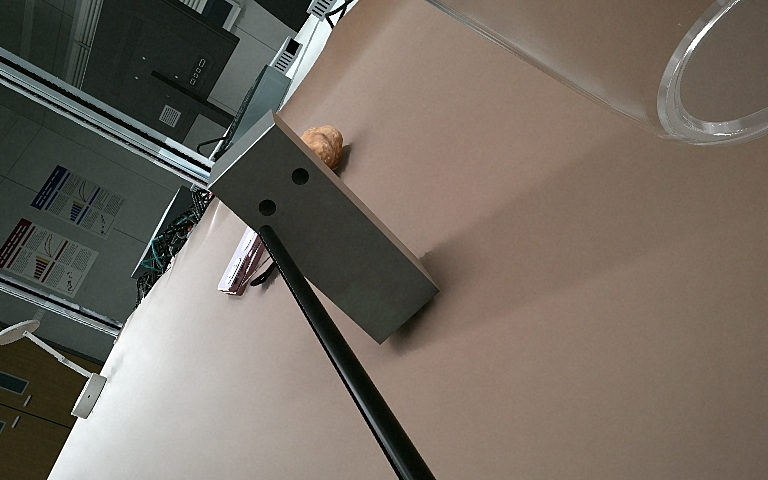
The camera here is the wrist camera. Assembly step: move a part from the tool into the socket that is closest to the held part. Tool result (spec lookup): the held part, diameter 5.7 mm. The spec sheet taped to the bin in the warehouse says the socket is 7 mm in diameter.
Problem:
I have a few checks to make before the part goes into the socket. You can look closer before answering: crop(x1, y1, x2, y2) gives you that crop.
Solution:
crop(210, 180, 310, 280)
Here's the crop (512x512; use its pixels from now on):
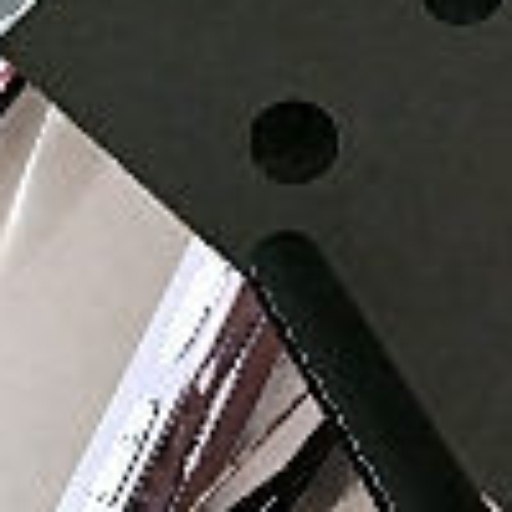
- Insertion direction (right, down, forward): [-0.20, -0.34, 0.92]
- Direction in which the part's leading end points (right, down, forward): [-0.38, -0.36, 0.86]
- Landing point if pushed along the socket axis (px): (277, 161)
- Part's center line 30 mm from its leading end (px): (386, 432)

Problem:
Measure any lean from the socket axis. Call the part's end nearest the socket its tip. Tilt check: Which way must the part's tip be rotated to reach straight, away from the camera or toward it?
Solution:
The tip must be rotated 3° away from the camera.

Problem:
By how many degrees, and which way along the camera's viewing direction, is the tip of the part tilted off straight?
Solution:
3° toward the camera

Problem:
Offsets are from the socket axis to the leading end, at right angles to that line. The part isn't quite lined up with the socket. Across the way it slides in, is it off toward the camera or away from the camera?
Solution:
away

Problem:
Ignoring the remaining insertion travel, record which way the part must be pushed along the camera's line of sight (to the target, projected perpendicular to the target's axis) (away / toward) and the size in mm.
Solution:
Toward, 1.4 mm
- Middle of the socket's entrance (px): (294, 142)

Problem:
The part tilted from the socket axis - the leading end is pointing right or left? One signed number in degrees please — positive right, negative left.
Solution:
-10
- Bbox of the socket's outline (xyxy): [249, 100, 338, 184]
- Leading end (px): (285, 268)
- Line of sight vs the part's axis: 24 degrees
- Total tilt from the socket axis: 11 degrees
